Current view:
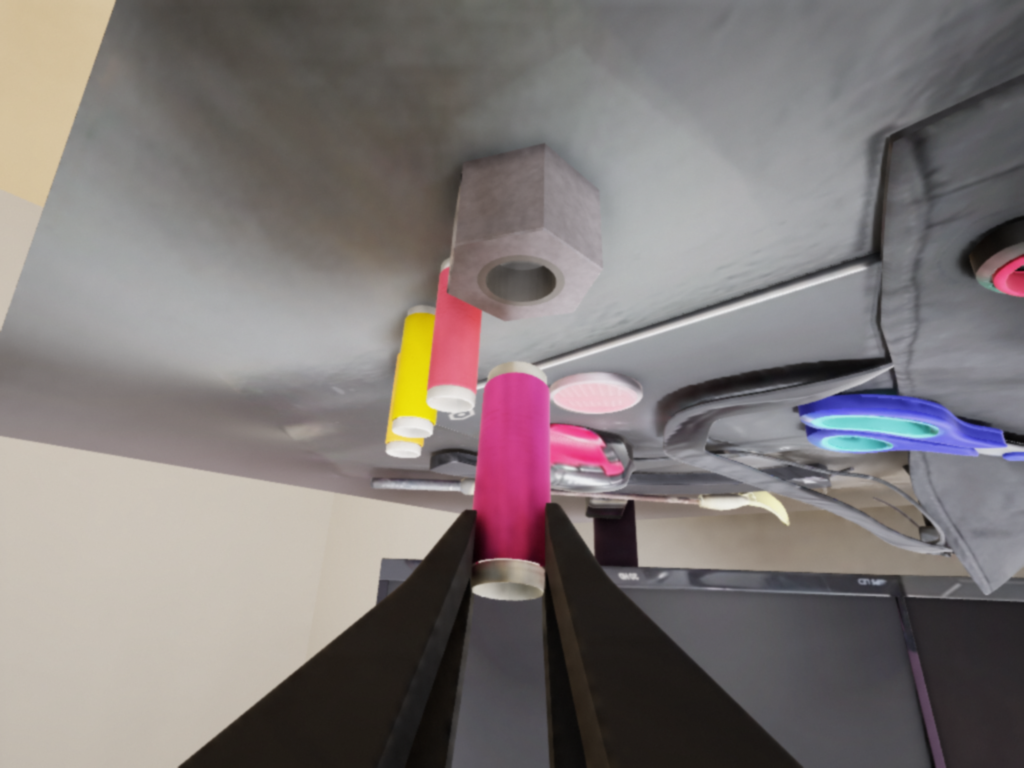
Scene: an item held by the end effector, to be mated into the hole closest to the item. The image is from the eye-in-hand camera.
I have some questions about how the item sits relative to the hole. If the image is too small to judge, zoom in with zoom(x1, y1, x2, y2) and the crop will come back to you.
zoom(280, 130, 840, 690)
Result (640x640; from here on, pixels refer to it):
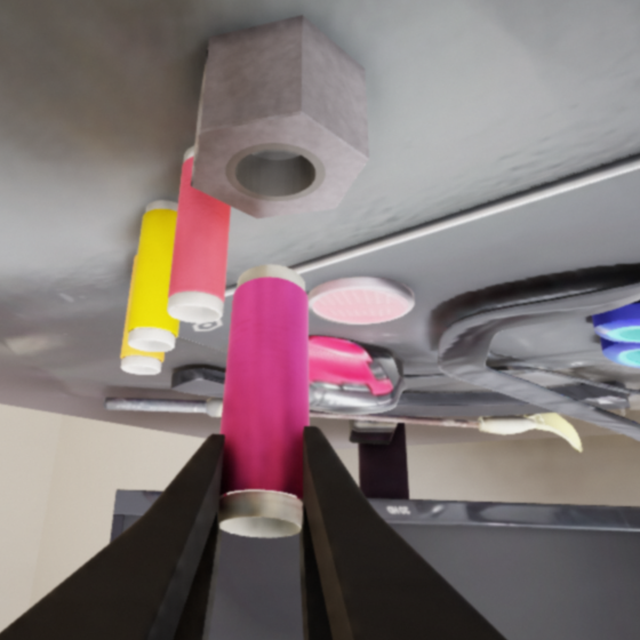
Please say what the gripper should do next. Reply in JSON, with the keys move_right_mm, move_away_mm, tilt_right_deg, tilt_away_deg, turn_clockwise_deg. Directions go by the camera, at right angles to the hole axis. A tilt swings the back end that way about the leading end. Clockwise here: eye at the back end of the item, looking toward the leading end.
{"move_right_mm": 0.1, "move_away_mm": -4.4, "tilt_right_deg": 0, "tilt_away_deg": 14, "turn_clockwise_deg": 0}
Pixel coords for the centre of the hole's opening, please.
(275, 174)
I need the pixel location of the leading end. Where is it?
(271, 284)
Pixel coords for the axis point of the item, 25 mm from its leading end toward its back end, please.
(267, 373)
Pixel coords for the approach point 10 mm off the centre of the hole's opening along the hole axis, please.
(274, 207)
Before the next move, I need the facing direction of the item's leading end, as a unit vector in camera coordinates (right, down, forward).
[0.04, -0.80, 0.60]
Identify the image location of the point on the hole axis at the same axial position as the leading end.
(271, 277)
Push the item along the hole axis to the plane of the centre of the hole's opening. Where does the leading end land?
(274, 183)
